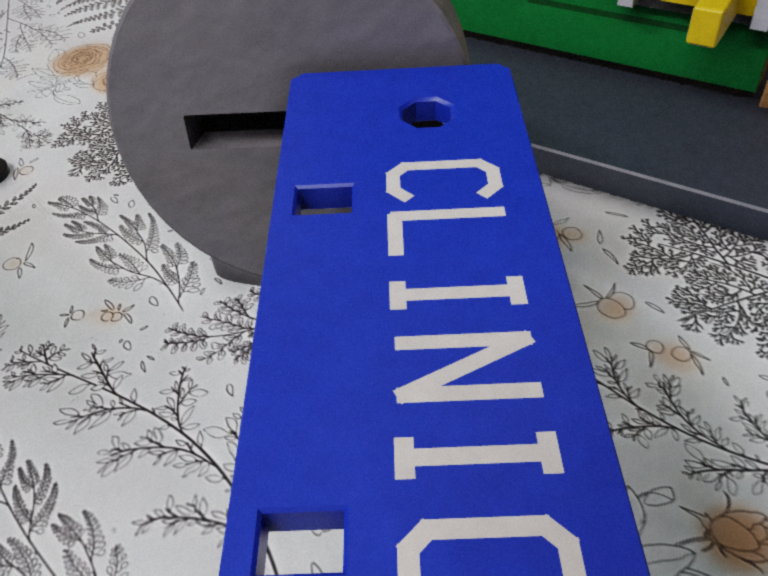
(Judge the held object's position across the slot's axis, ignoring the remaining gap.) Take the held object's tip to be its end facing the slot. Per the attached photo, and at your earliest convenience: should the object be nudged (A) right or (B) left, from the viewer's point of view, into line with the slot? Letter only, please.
B
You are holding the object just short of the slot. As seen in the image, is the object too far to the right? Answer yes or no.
Yes
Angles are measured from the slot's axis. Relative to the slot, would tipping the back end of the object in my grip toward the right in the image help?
No
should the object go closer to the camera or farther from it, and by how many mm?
farther from the camera, 25.2 mm
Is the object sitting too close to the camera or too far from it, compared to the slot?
Too close
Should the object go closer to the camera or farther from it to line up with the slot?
Farther
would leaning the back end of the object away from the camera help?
no
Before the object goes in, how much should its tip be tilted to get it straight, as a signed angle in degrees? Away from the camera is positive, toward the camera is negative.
+11°
